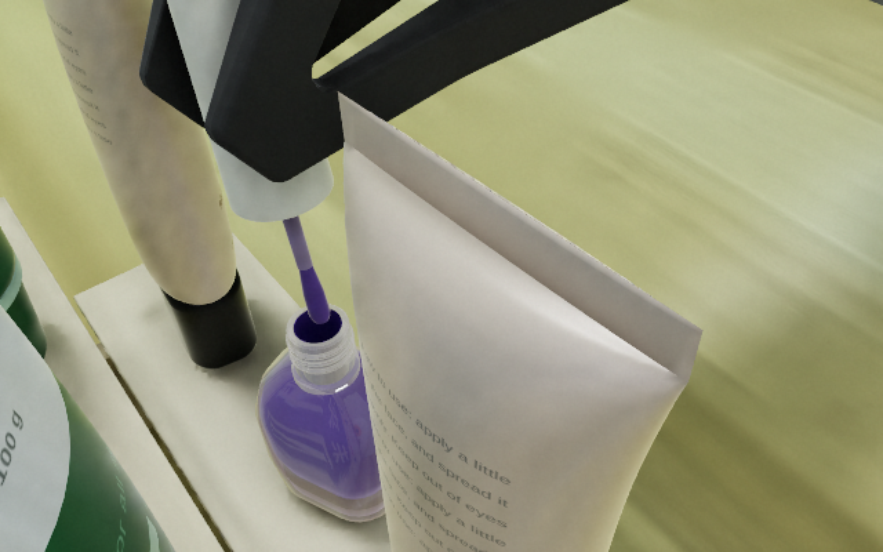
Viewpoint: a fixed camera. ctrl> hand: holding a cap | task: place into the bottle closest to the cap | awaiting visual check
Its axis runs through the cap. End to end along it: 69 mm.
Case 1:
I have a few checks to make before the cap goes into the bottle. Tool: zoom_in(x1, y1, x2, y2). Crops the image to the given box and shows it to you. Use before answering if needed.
zoom_in(220, 180, 460, 420)
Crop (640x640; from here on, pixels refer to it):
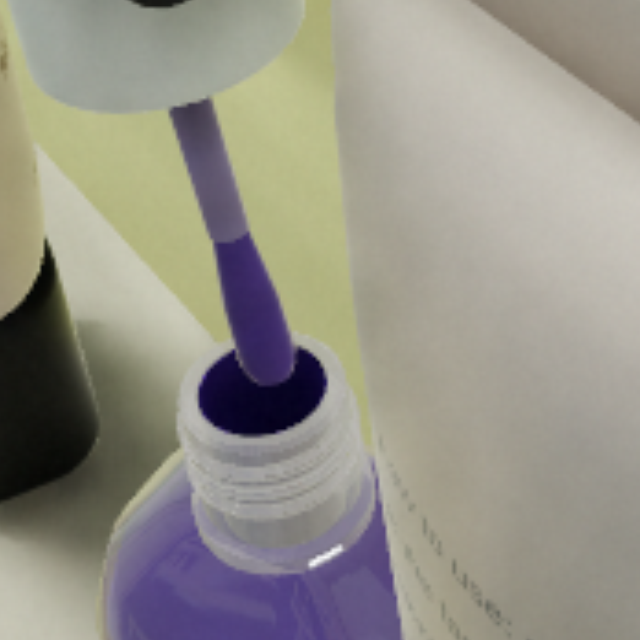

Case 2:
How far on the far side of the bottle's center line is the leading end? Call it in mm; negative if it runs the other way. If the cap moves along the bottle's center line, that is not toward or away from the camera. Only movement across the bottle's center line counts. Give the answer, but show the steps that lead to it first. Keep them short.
Leading end at (272, 372), bottle at (261, 387)
Gap along the axis ≈ 4.0 mm
Pushed straight in, it lands at (280, 411)
Its miss has a component of 27.5 px nearer to the camera
Scale that way ≈ 10.29 px/mm
Offset = 27.5 / 10.29 = 2.7 mm
Answer: -2.7

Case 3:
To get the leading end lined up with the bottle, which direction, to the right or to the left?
Left

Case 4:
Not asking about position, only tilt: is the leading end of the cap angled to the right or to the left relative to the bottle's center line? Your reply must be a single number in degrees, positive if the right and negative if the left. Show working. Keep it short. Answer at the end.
Leading end at (272, 372)
20 mm back along its center line: (200, 137)
If it were straight, that would be at (229, 156)
The difference has a component of 24.8 px to the left
At about 16.01 px/mm, that's 24.8 / 16.01 = 1.5 mm
Its back end leans asin(1.5 / 20) = 4° that way, so its leading end points to the right
Answer: +4

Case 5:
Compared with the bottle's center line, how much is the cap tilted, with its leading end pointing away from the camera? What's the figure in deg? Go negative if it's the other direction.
-8
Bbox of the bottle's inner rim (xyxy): [198, 341, 325, 434]
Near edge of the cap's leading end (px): (276, 390)
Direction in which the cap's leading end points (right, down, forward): [0.14, 0.78, 0.61]
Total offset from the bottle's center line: 2.8 mm
